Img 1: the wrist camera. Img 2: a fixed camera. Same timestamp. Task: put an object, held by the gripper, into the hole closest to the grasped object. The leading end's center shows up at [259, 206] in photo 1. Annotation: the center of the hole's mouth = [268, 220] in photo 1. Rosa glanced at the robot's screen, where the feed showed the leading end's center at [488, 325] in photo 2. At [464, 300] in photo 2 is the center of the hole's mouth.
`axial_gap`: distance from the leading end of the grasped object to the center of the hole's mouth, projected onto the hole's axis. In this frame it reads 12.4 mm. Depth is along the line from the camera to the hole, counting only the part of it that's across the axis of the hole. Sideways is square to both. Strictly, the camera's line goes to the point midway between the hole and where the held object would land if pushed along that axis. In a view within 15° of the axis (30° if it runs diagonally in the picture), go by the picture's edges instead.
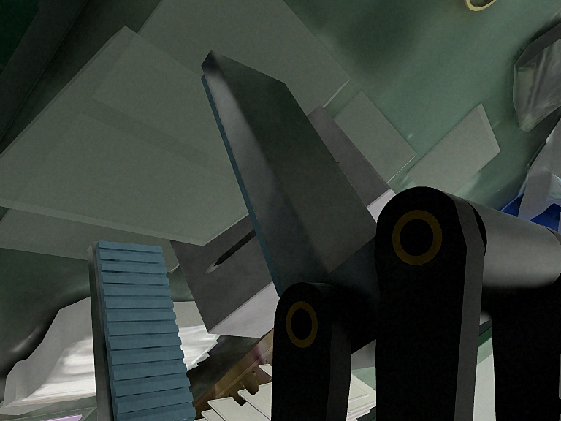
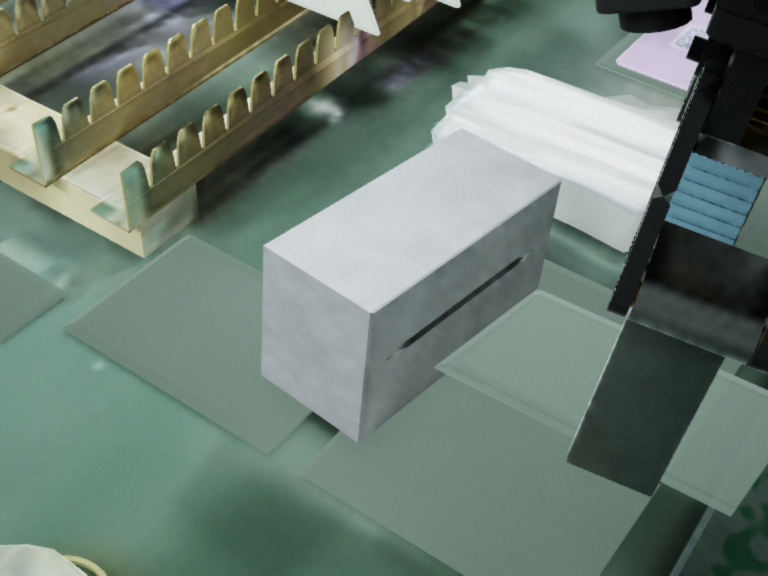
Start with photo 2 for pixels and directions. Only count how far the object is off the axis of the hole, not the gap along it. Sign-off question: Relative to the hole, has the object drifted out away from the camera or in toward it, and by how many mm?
In toward the camera, 2.6 mm
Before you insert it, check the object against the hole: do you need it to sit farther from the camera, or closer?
Farther
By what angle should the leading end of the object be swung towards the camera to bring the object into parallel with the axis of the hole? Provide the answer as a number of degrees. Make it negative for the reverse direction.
-1
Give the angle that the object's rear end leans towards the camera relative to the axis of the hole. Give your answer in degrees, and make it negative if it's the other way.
-1
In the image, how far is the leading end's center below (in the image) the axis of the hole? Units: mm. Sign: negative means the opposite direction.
2.8
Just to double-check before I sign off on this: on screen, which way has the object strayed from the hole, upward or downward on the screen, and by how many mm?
Downward, 2.8 mm
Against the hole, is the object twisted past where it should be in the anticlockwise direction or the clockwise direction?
clockwise
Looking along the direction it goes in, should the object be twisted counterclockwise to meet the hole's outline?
Yes.
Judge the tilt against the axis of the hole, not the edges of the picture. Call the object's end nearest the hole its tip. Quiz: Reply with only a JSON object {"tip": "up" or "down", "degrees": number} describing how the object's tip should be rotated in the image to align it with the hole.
{"tip": "up", "degrees": 5}
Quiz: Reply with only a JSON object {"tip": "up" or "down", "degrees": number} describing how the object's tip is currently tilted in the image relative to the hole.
{"tip": "down", "degrees": 5}
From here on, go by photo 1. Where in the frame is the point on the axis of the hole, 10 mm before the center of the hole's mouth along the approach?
[255, 214]
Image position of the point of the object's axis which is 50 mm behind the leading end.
[168, 172]
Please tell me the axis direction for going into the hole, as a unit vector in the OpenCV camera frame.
[0.48, 0.29, 0.83]
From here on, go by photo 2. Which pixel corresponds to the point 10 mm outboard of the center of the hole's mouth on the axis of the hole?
[490, 315]
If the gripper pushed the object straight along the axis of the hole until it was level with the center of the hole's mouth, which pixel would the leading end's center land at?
[457, 306]
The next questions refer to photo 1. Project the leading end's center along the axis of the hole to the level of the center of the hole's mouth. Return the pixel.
[274, 215]
